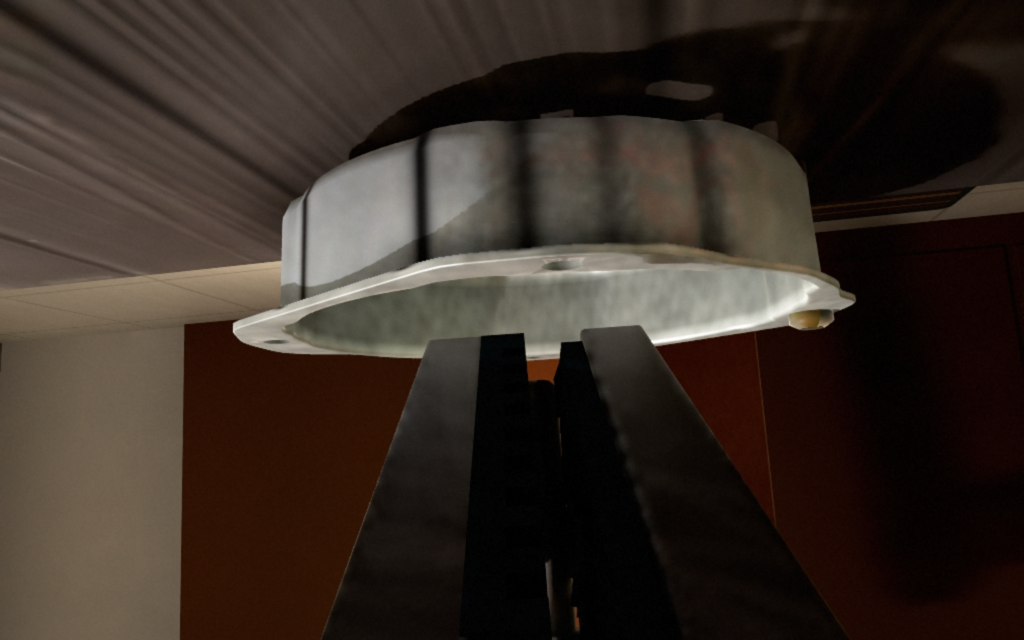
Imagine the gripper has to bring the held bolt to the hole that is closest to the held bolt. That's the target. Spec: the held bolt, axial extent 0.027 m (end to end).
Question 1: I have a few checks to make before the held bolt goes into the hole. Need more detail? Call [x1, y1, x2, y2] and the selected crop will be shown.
[260, 130, 770, 640]
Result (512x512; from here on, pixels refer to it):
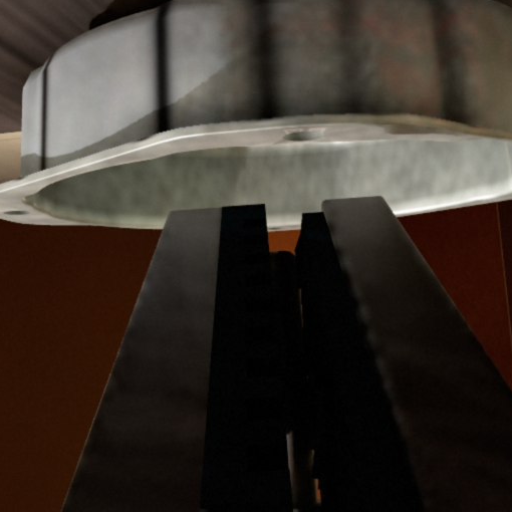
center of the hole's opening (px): (303, 136)

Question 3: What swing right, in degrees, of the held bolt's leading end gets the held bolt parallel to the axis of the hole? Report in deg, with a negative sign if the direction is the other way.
1.0

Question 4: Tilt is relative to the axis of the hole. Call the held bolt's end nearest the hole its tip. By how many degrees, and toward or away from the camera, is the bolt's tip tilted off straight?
5.1 degrees, away from the camera.

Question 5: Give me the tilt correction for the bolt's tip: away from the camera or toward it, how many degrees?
Toward the camera, 5.1°

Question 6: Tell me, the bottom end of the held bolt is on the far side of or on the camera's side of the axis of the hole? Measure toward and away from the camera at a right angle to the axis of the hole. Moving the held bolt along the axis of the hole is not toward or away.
camera's side

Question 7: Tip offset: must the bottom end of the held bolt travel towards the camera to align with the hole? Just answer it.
no
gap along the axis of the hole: 1.3 cm
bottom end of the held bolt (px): (277, 253)
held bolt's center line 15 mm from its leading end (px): (288, 400)
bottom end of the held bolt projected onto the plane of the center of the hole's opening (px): (270, 130)
